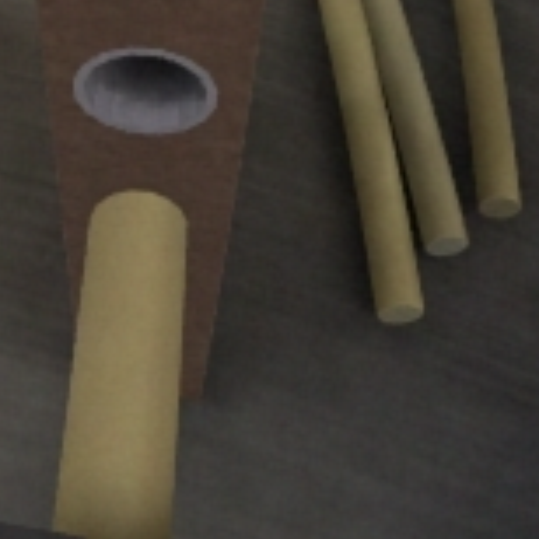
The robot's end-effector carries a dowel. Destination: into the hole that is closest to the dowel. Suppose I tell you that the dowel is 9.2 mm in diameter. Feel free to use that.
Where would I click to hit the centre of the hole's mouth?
(145,93)
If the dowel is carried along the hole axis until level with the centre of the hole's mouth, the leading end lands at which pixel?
(150,93)
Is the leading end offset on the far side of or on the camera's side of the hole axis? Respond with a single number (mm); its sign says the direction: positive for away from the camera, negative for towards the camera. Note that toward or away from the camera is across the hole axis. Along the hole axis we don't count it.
0
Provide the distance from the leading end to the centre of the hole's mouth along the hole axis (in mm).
16
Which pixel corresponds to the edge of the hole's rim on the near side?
(148,54)
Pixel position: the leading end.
(138,222)
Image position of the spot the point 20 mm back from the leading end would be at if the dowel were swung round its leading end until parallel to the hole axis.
(121,411)
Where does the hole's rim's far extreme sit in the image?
(142,128)
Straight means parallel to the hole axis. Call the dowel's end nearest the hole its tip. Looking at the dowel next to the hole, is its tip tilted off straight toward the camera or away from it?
Its tip is tilted off away from the camera.
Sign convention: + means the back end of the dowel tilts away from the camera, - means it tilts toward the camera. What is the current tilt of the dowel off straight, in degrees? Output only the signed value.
-14
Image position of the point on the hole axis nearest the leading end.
(133,222)
